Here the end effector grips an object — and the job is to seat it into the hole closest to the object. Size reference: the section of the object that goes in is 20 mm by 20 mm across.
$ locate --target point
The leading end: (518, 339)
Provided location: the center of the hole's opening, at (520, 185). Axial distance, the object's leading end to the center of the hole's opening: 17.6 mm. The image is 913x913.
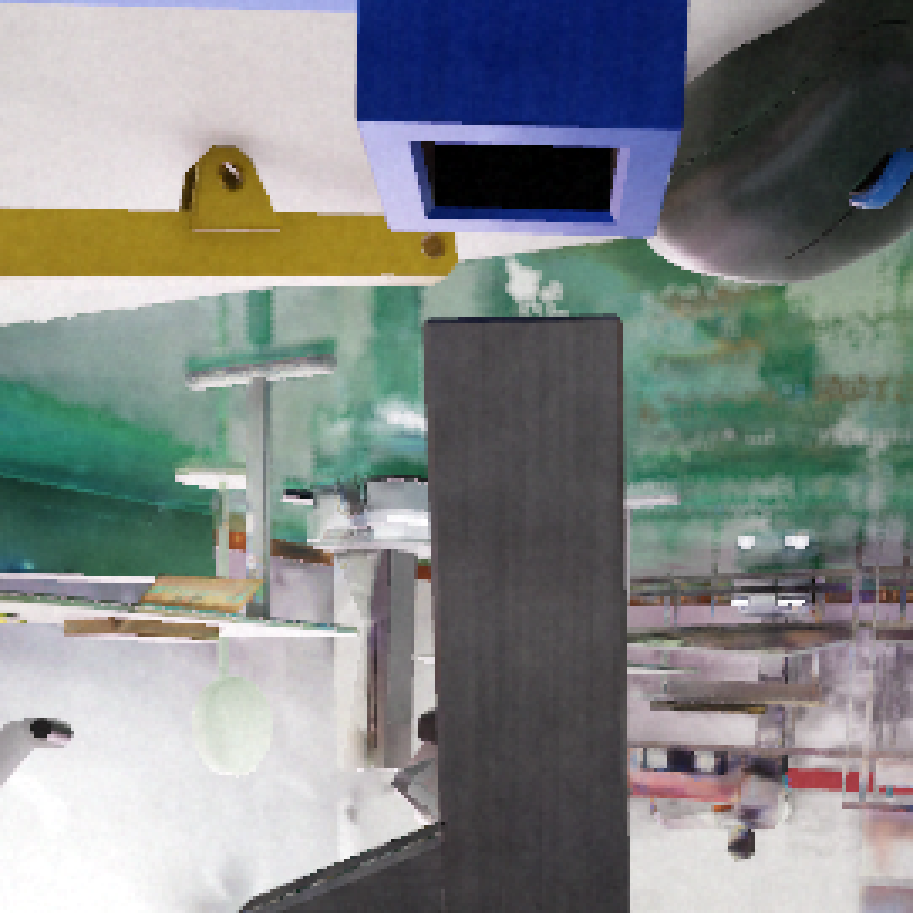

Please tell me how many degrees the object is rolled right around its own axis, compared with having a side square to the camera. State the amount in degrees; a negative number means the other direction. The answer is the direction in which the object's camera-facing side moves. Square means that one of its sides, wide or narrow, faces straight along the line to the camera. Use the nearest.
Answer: 3
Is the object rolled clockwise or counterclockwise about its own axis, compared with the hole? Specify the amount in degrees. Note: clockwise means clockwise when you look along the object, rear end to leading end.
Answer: 3 degrees clockwise
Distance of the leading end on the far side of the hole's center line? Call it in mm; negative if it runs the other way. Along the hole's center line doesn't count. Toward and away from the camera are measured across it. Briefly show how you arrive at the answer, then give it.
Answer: Leading end at (518, 339), hole at (520, 185)
Gap along the axis ≈ 17.6 mm
Pushed straight in, it lands at (524, 160)
Its miss has a component of 24.5 px towards the camera
Scale that way ≈ 3.57 px/mm
Offset = 24.5 / 3.57 = 6.9 mm
Answer: -6.9
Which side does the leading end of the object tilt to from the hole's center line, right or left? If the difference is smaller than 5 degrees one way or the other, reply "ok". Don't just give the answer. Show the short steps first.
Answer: Leading end at (518, 339)
50 mm back along its center line: (530, 811)
If it were straight, that would be at (504, 811)
The difference has a component of 25.9 px right
At about 8.94 px/mm, that's 25.9 / 8.94 = 2.9 mm
Its rear end leans asin(2.9 / 50) = 3° that way, so its leading end points left
Answer: ok
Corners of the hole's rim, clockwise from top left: (414, 143), (624, 149), (612, 222), (429, 216)
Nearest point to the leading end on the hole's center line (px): (515, 355)
